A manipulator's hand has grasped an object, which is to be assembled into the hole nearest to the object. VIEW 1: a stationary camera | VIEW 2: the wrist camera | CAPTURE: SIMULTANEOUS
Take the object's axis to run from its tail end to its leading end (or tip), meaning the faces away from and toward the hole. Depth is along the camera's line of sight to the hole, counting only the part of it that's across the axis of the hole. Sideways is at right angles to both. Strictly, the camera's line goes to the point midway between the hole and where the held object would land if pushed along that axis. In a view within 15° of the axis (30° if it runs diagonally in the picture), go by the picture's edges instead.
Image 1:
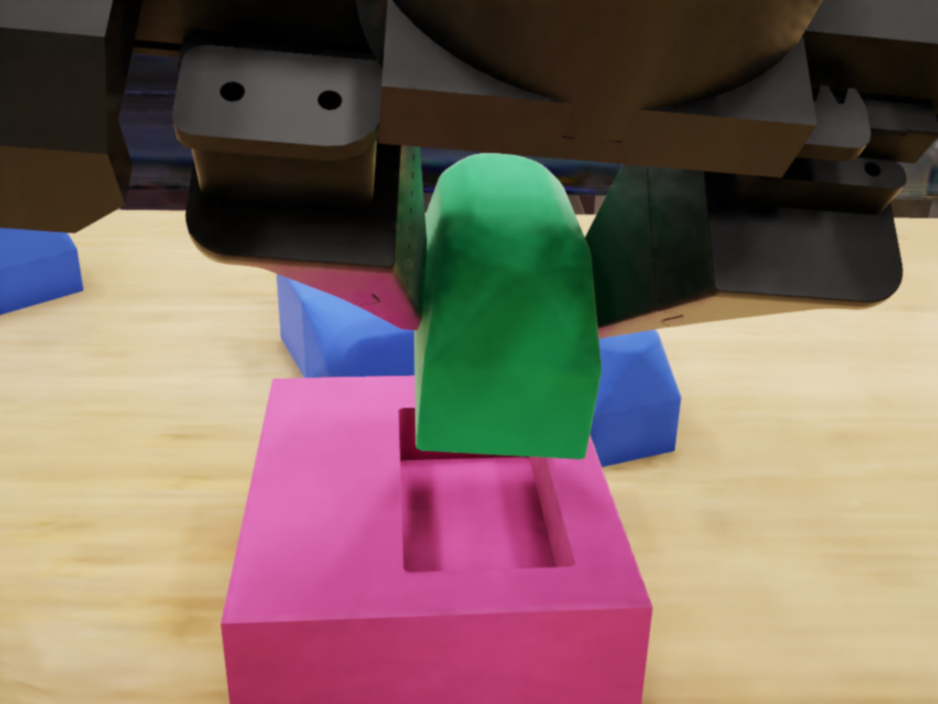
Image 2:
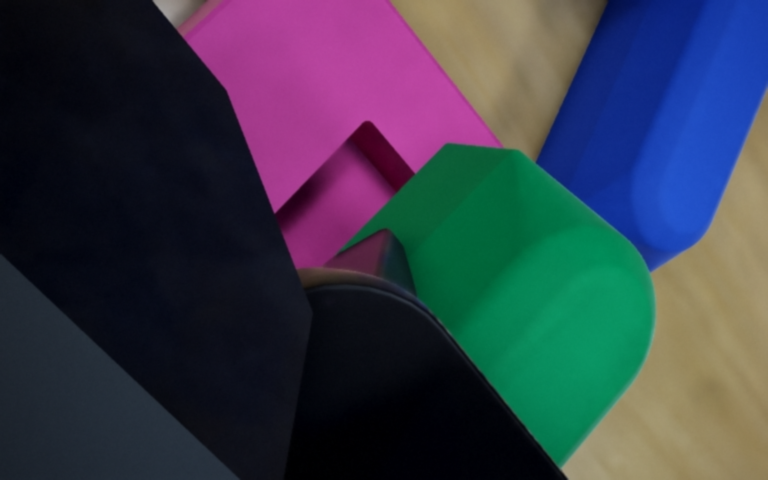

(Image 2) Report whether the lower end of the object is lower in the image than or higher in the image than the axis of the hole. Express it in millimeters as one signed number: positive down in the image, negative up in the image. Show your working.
Leading end at (370, 347), hole at (308, 305)
Gap along the axis ≈ 28.1 mm
Pushed straight in, it lands at (306, 323)
Its miss has a component of 17.5 px down in the image
Scale that way ≈ 5.38 px/mm
Offset = 17.5 / 5.38 = 3.3 mm
=> +3.3

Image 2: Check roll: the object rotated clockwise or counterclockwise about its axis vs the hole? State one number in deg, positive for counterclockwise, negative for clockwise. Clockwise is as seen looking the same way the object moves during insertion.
-1

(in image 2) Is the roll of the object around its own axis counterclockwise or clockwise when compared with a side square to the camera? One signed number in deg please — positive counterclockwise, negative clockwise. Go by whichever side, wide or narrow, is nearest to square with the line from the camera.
-17

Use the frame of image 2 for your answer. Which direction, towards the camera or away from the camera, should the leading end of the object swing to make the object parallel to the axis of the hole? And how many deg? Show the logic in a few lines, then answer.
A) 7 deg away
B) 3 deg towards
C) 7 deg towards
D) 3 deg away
Leading end at (370, 347)
10 mm back along its center line: (400, 364)
If it were straight, that would be at (398, 358)
The difference has a component of 3.4 px away from the camera
At about 5.84 px/mm, that's 3.4 / 5.84 = 0.6 mm
Its tail end leans asin(0.6 / 10) = 3° that way, so its leading end points towards the camera
=> D

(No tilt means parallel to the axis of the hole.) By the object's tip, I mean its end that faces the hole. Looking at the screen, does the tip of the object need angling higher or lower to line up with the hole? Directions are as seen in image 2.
Lower

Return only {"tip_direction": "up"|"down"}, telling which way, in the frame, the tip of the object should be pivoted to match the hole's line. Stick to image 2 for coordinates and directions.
{"tip_direction": "down"}
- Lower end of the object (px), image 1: (489, 371)
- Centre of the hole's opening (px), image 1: (476, 477)
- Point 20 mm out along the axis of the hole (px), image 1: (478, 399)
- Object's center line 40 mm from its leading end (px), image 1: (512, 190)
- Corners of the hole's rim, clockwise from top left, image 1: (398, 408), (531, 405), (576, 566), (403, 572)
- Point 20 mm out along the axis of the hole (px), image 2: (352, 320)
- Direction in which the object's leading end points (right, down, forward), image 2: [-0.46, -0.15, 0.88]
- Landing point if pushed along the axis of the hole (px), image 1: (486, 483)
